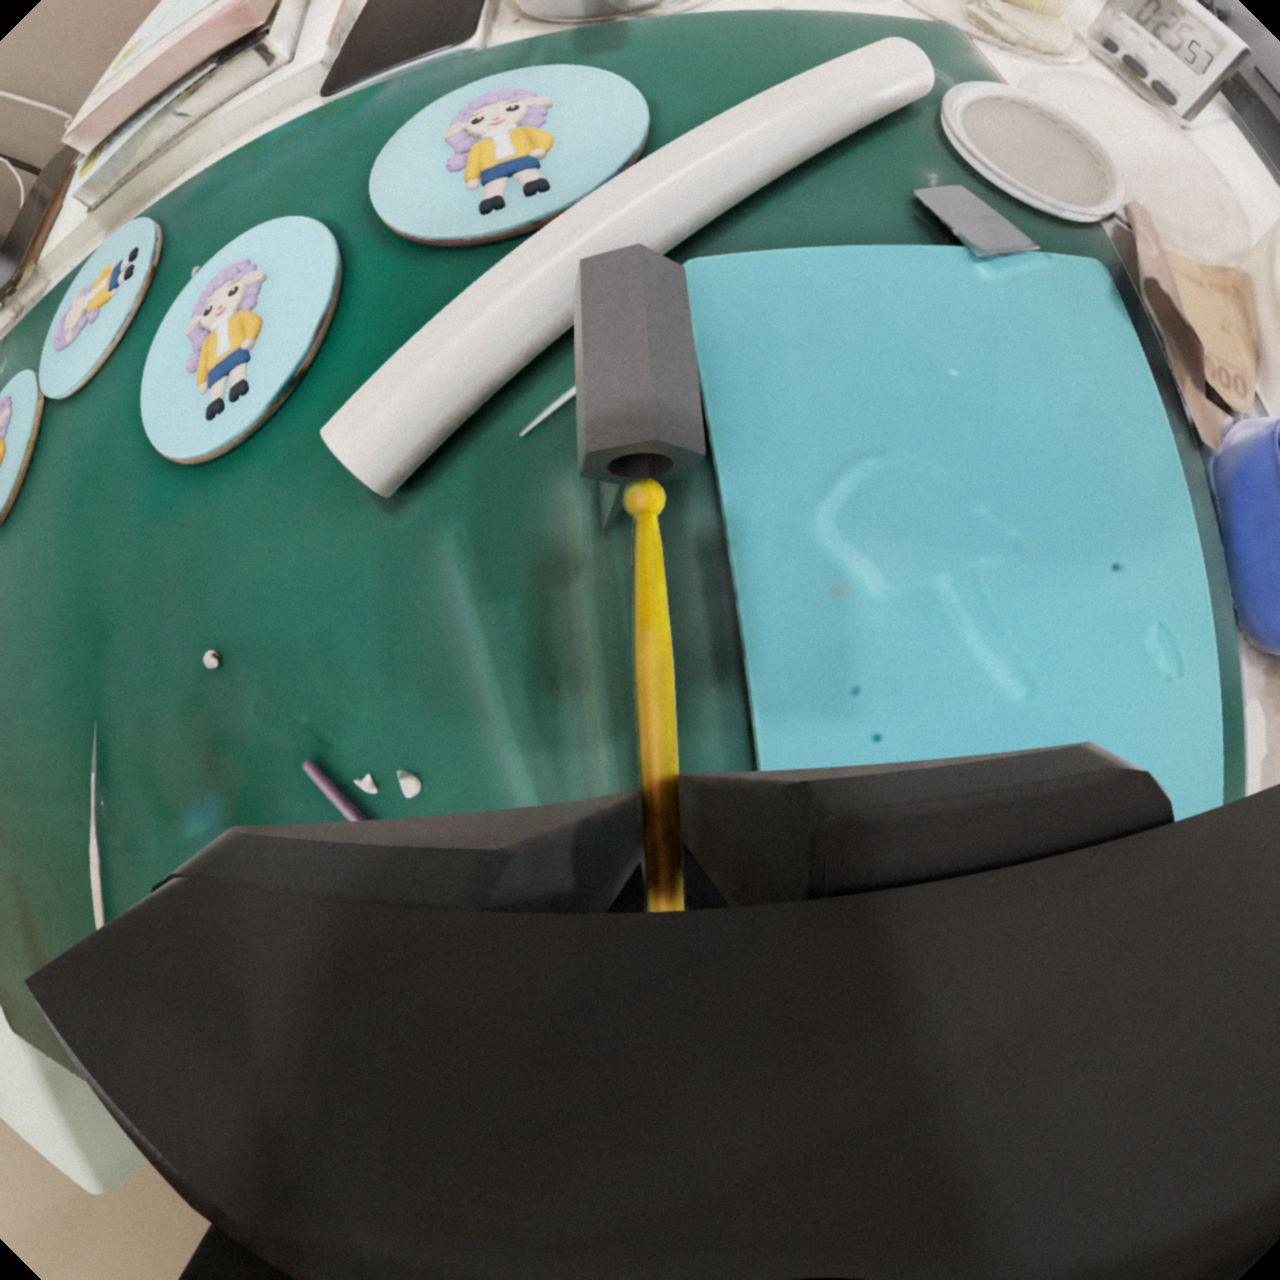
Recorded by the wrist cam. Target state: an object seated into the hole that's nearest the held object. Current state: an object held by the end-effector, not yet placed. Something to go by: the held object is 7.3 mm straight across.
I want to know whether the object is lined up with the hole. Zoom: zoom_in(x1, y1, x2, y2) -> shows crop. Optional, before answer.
zoom_in(510, 390, 800, 680)
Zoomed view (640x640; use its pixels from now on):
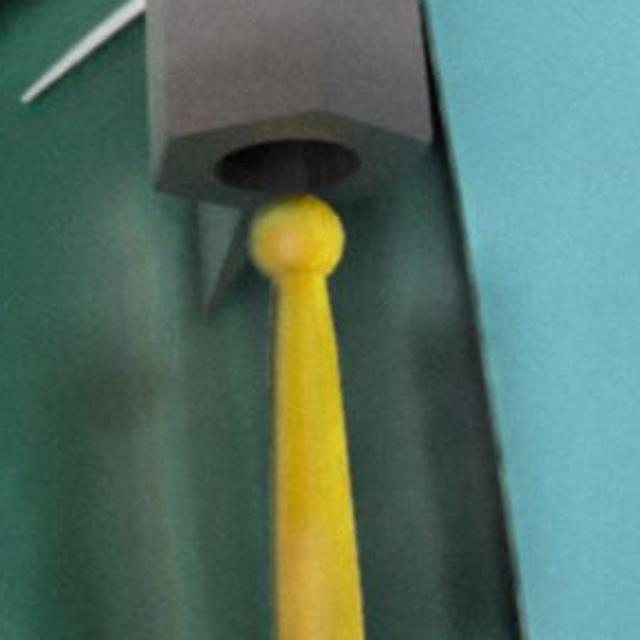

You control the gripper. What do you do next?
Swing the object's back end 3° towards the camera, pivoting on its leading end. Move the object 0.002 m towards the camera. Then push it straight in.
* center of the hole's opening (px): [287, 166]
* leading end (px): [292, 194]
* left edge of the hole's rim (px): [213, 172]
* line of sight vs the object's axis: 73°
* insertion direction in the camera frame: [-0.06, -1.00, 0.08]
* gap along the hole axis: 0.002 m
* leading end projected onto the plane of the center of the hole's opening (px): [291, 174]
